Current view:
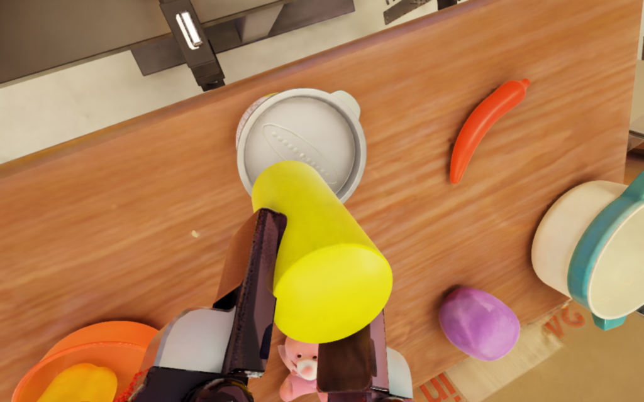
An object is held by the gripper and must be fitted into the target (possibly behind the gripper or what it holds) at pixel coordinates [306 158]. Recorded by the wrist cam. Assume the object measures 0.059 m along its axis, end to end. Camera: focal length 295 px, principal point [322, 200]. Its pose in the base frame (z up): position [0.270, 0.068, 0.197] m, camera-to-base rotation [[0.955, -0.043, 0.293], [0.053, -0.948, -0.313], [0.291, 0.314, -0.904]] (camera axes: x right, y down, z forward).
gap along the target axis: 28 mm
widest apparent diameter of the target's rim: 120 px
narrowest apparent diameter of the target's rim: 114 px
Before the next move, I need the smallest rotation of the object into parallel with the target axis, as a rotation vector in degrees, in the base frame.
[-7, 1, 0]
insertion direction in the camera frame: [-0.29, -0.31, 0.90]
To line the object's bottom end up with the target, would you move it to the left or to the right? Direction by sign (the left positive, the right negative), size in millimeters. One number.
-14
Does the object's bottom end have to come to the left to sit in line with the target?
no
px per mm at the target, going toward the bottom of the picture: 2.0
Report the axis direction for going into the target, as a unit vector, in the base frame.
[0.00, 0.00, -1.00]
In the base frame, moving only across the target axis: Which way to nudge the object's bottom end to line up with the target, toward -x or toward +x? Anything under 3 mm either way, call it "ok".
+x
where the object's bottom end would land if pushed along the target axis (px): [278, 178]
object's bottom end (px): [289, 195]
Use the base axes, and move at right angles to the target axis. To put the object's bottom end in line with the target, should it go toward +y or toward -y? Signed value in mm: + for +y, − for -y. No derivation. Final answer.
10
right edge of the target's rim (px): [361, 155]
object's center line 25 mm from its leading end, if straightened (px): [303, 217]
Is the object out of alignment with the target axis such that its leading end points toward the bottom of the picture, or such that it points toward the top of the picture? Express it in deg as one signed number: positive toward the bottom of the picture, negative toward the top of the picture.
-7
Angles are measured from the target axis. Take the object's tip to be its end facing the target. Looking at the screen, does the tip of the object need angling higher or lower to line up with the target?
Lower
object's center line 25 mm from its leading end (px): [302, 225]
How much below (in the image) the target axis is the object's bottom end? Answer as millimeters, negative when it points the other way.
9
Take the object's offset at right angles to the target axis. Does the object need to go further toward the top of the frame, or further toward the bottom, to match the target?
Further toward the top
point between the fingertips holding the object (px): [308, 242]
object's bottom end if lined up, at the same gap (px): [322, 171]
